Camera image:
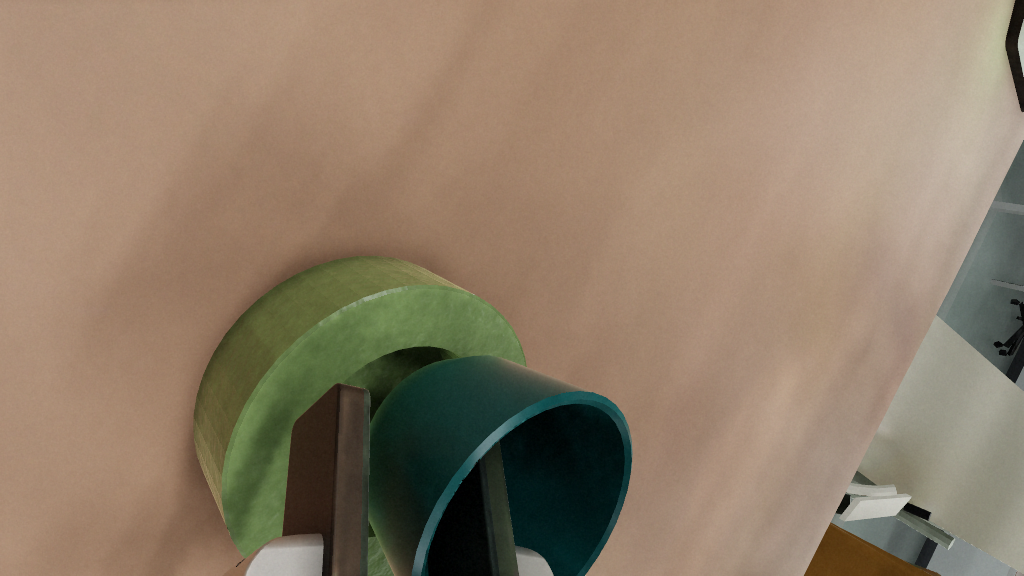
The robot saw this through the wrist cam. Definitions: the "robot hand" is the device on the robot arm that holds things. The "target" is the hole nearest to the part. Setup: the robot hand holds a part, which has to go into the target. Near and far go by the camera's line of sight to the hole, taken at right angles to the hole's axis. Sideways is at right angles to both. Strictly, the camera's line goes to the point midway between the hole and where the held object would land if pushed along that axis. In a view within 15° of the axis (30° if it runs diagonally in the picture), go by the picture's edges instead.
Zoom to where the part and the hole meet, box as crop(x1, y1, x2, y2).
crop(240, 126, 690, 576)
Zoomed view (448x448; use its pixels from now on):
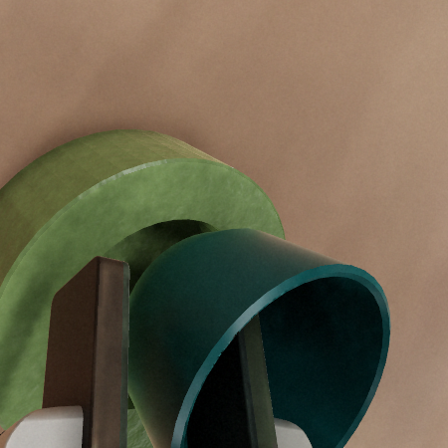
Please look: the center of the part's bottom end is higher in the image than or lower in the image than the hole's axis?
higher
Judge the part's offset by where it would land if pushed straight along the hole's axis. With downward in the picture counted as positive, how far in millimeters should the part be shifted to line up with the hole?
+8.9 mm
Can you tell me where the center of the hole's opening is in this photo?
(161, 316)
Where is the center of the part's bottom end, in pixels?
(195, 303)
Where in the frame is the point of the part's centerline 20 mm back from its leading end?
(235, 340)
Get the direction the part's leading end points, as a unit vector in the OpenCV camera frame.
[-0.62, -0.29, 0.73]
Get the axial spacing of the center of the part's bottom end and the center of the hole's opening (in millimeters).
7.3
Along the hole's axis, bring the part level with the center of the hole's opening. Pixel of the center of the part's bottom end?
(182, 292)
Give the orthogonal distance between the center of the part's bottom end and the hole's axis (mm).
8.9
